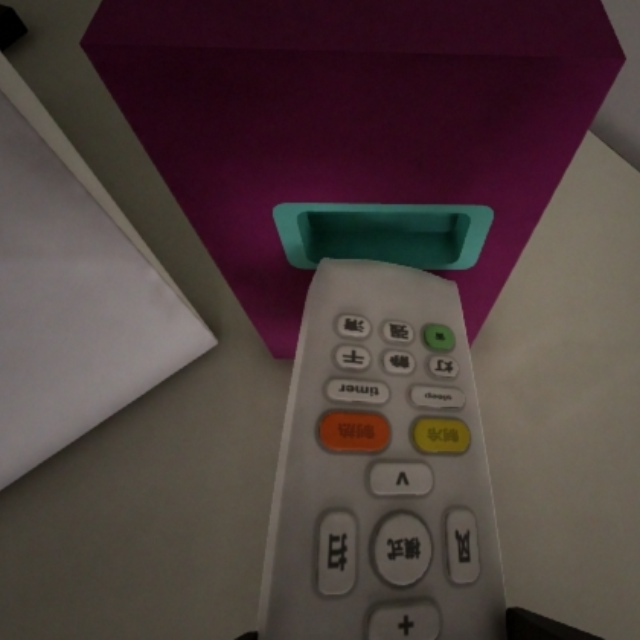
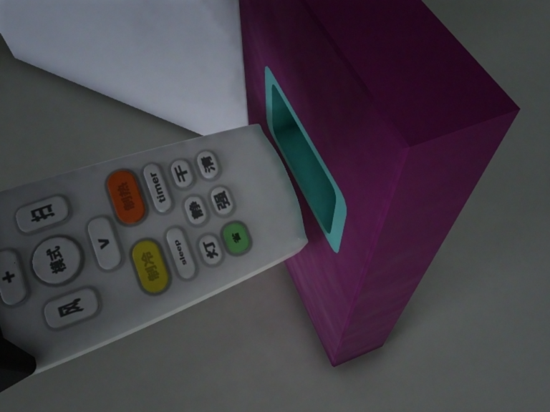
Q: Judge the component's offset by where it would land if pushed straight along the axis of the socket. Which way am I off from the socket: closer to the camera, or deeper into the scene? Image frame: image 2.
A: Deeper into the scene.
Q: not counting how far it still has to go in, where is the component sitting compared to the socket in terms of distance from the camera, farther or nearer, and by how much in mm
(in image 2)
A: farther, 10.3 mm
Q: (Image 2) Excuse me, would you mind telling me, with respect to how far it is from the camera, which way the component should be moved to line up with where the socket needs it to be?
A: Nearer the camera
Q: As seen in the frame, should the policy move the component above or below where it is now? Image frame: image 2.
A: Above
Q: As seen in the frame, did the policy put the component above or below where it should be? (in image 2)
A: Below
